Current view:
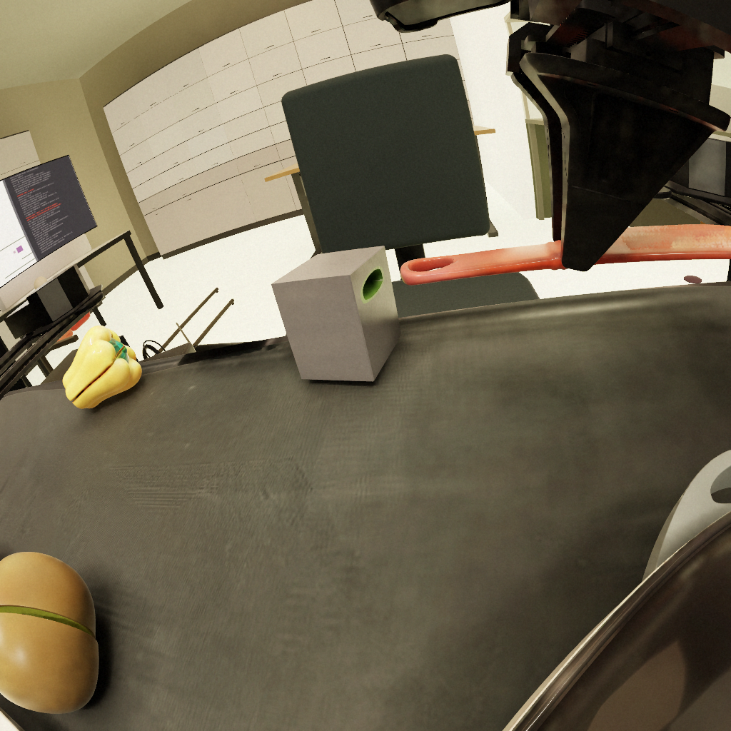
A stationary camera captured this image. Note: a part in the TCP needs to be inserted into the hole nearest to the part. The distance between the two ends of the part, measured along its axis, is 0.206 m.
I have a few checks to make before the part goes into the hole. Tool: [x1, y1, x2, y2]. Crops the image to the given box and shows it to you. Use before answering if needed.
[350, 160, 630, 440]
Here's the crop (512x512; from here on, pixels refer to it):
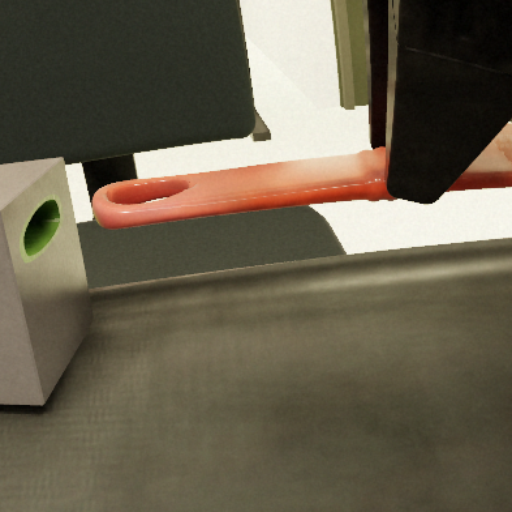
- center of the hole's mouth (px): (42, 226)
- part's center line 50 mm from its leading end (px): (302, 178)
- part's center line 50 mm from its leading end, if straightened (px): (304, 197)
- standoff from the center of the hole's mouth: 14.6 mm
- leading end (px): (94, 208)
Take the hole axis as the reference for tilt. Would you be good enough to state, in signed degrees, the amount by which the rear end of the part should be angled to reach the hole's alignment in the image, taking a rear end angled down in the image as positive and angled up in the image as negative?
+5°
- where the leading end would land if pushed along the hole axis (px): (39, 212)
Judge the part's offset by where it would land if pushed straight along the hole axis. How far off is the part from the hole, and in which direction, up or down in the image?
3.5 mm up
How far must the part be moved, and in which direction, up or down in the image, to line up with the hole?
3.5 mm down
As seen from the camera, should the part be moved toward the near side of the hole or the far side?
far
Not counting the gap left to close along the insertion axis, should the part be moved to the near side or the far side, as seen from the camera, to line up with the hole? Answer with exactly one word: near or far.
far
